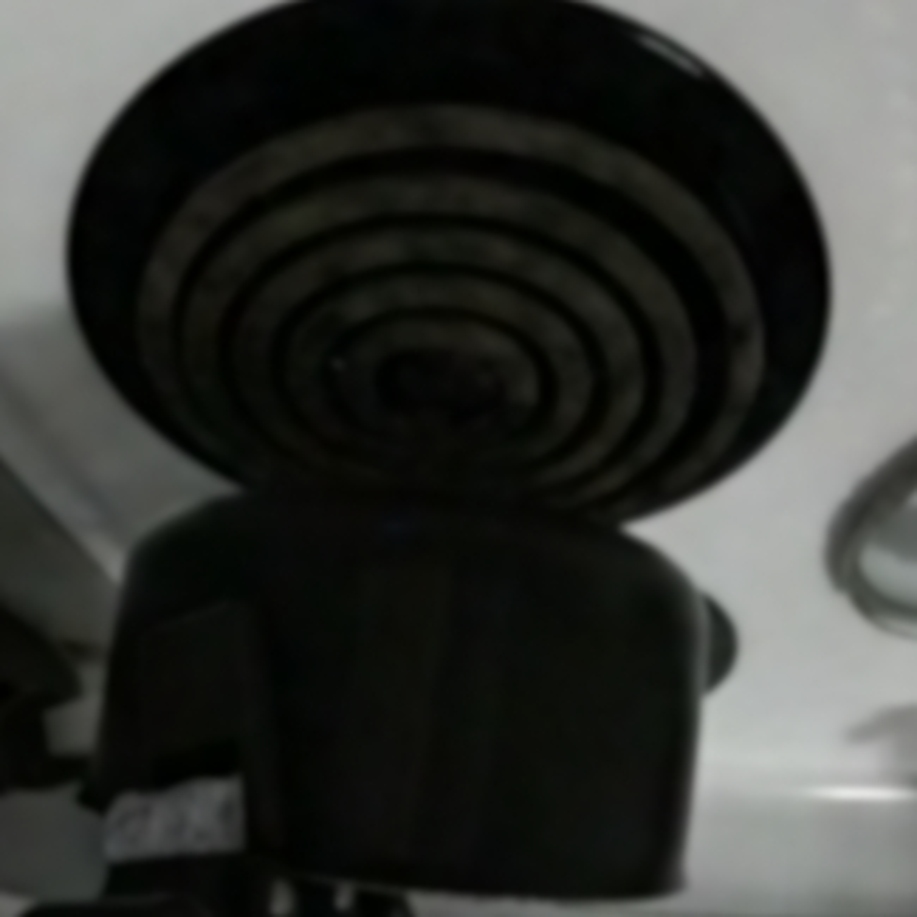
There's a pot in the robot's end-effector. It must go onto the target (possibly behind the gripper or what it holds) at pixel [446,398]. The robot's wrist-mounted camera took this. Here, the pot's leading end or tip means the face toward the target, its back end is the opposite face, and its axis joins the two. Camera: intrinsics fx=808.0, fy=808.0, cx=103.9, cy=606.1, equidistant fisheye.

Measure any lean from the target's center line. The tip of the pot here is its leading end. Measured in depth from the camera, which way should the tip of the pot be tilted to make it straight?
Away from the camera
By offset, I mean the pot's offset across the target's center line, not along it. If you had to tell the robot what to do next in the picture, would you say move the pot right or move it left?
I'd say move it right.
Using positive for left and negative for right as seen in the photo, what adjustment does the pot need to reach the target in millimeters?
-4.7 mm
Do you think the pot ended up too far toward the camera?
No
